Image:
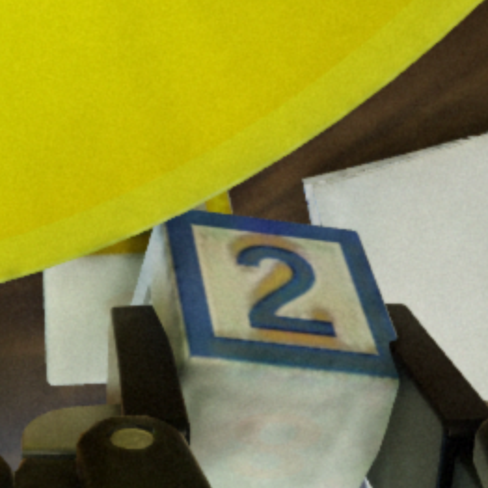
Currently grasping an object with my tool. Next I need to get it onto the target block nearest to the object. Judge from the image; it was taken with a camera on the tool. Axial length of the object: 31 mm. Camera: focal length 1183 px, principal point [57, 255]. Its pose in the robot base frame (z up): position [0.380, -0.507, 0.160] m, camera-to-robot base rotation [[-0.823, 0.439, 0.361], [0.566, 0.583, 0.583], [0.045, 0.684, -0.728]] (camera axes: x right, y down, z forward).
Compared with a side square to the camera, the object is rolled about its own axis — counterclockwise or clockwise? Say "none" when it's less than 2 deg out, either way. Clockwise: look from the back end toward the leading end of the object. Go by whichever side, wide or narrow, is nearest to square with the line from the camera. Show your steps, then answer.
Across its leading end, its midline runs from [135, 281] to [327, 302]
Square to the camera, that would run from [135, 312] to [332, 271]
So it's rolled about 24° clockwise
Answer: Clockwise
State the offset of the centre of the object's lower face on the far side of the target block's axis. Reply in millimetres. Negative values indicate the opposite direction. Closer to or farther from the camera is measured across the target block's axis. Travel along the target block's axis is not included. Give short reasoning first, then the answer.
Leading end at [232, 292], target block at [139, 322]
Gap along the axis ≈ 2.4 mm
Pushed straight on, it lands at [230, 281]
Its miss has a component of 25.9 px to the near side
Scale that way ≈ 4.51 px/mm
Offset = 25.9 / 4.51 = 5.7 mm
Answer: -5.7
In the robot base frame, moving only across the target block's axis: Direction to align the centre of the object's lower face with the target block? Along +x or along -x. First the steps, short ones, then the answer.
Move right ≈ -14.7 mm, along [-0.92, 0.40, 0.00]
Move to the far side ≈ 5.7 mm, along [0.40, 0.92, 0.00]
x: -14.7 × -0.92 + 5.7 × 0.4 = 15.8 mm
Answer: +x
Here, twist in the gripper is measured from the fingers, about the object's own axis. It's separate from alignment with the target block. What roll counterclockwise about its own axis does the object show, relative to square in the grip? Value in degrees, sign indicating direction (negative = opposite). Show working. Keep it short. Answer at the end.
Across its leading end, its midline runs from [135, 281] to [327, 302]
Square in the fingers, that would run from [133, 293] to [331, 291]
So it's rolled about 9° clockwise
Answer: -9
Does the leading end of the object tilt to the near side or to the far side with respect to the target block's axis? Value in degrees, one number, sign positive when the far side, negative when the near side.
+3
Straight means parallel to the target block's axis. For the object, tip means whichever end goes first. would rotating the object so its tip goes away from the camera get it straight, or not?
no
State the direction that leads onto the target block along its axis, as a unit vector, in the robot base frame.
[0.00, 0.00, -1.00]
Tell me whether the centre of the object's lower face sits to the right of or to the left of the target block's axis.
Right
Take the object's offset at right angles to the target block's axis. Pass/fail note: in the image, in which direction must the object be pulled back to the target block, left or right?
Left
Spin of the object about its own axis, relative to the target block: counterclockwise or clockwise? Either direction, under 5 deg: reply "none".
Clockwise
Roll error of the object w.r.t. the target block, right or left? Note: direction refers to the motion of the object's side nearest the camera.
Right
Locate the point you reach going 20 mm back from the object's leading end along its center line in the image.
[254, 390]
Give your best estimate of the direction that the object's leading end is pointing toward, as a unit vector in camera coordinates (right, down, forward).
[-0.03, -0.65, 0.76]
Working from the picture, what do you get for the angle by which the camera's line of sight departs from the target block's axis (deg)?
47
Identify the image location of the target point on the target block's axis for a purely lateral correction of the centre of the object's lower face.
[141, 333]
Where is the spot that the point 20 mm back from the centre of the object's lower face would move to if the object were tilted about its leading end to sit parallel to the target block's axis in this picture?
[255, 395]
